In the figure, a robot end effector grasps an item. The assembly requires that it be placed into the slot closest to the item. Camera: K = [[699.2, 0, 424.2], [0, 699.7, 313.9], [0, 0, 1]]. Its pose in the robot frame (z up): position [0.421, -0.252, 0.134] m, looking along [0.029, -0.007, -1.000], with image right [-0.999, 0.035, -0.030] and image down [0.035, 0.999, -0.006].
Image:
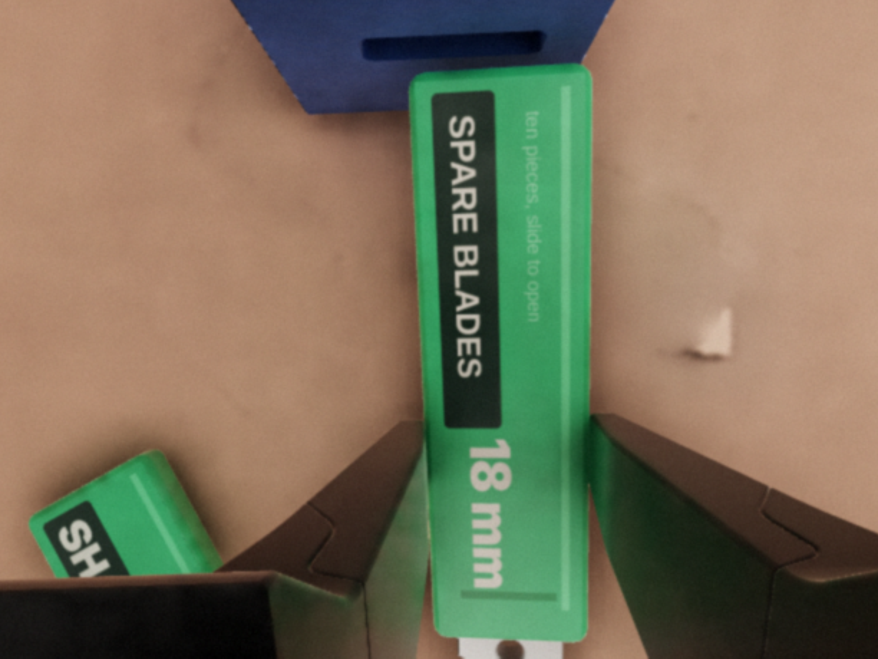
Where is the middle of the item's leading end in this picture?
(498, 69)
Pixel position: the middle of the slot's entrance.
(452, 46)
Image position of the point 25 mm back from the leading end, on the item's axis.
(502, 242)
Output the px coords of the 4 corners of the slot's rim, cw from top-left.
(356, 38), (549, 29), (540, 53), (363, 61)
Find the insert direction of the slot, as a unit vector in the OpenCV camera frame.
[-0.04, -1.00, 0.01]
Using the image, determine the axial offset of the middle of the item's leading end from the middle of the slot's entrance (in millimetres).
3.9 mm
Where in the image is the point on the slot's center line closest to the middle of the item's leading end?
(453, 73)
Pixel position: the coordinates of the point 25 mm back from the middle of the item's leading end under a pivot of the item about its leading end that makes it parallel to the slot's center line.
(505, 242)
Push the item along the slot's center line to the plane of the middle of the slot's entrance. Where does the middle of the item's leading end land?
(497, 42)
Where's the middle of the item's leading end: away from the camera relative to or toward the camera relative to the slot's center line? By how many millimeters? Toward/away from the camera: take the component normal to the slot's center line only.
Toward, 0.3 mm
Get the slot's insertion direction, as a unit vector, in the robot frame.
[0.00, -1.00, 0.00]
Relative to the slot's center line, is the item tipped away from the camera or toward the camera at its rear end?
Away
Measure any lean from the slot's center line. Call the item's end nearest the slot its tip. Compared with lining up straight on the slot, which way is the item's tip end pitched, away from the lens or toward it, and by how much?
Toward the lens, 13°
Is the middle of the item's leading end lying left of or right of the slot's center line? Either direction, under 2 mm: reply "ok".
Right
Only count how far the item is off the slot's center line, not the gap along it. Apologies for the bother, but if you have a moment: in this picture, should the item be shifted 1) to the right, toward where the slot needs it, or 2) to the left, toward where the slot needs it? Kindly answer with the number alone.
2
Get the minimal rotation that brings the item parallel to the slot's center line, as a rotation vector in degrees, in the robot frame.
[13, 0, 0]
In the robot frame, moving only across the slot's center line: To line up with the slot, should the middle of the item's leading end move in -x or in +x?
+x
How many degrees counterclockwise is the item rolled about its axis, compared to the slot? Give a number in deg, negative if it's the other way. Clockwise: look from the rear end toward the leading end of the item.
6
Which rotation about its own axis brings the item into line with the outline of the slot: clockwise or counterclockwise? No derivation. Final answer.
Clockwise
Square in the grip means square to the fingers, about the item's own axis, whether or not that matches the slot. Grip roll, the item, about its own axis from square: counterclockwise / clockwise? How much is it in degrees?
Counterclockwise, 6°
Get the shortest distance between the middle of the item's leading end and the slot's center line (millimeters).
6.6 mm
